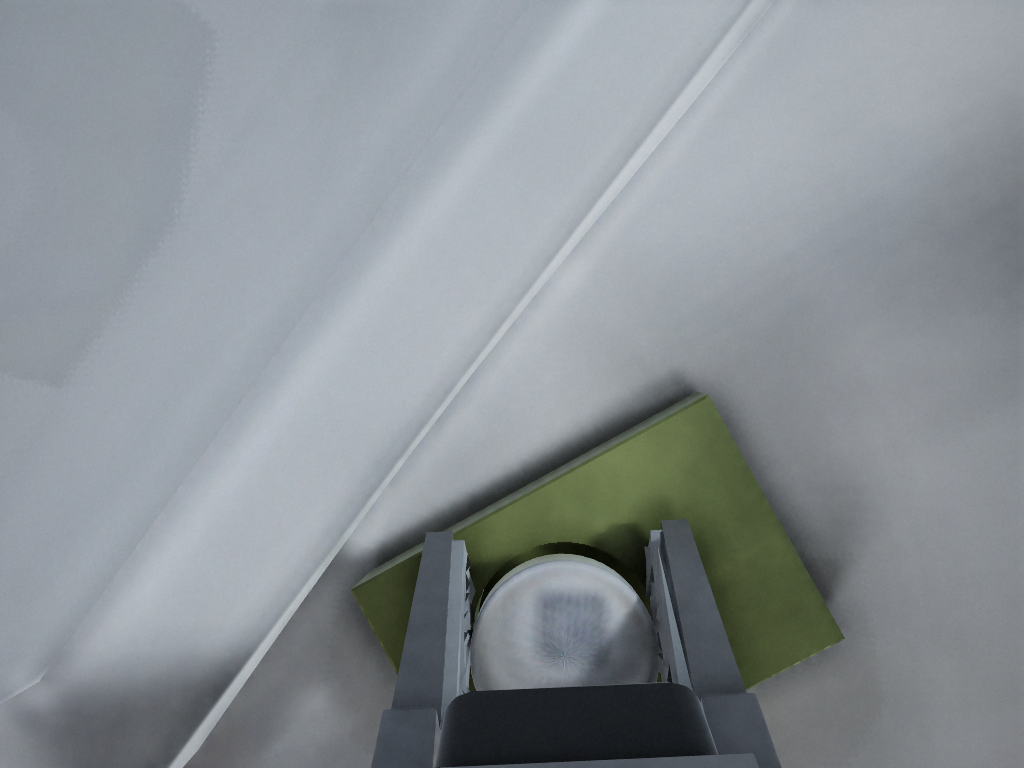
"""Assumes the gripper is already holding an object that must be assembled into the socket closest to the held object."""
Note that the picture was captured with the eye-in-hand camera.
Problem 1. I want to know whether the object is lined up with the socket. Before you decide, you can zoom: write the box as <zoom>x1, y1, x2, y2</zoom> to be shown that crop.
<zoom>360, 418, 710, 768</zoom>
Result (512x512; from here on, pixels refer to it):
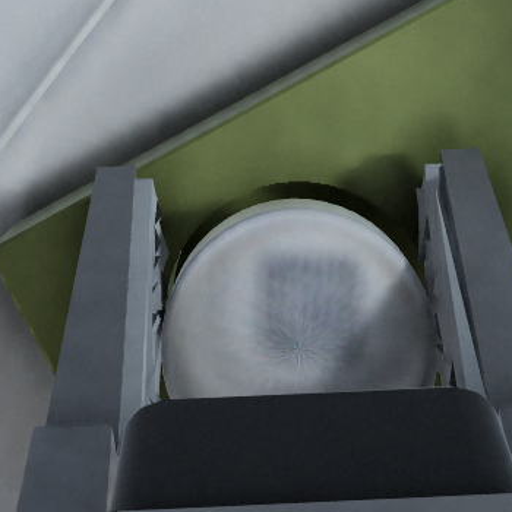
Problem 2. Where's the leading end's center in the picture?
[296, 329]
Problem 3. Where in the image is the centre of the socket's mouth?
[299, 316]
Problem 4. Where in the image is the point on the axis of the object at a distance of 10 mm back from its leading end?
[298, 343]
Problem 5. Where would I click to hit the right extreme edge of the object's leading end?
[427, 345]
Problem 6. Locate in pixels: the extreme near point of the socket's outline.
[313, 182]
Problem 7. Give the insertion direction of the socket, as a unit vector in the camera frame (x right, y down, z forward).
[0.08, -0.02, 1.00]
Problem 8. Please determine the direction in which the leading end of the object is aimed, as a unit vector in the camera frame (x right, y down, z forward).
[0.03, 0.11, 0.99]
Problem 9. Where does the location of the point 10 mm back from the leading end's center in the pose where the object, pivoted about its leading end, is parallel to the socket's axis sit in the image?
[294, 354]
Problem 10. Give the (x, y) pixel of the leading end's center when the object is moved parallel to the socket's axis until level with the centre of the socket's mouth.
[298, 314]
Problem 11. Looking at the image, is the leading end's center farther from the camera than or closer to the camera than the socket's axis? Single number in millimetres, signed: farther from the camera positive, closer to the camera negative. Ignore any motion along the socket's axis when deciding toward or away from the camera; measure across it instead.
0
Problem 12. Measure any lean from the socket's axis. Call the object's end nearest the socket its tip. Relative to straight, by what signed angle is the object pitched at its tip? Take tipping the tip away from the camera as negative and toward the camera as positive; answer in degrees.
-7°
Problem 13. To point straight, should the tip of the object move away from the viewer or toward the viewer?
toward
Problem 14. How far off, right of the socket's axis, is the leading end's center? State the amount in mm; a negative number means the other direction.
0
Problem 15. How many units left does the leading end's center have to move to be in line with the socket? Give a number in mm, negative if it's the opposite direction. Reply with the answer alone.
0
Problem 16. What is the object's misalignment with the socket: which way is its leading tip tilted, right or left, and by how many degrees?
Left, 2 degrees
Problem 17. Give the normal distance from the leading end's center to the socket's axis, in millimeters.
0
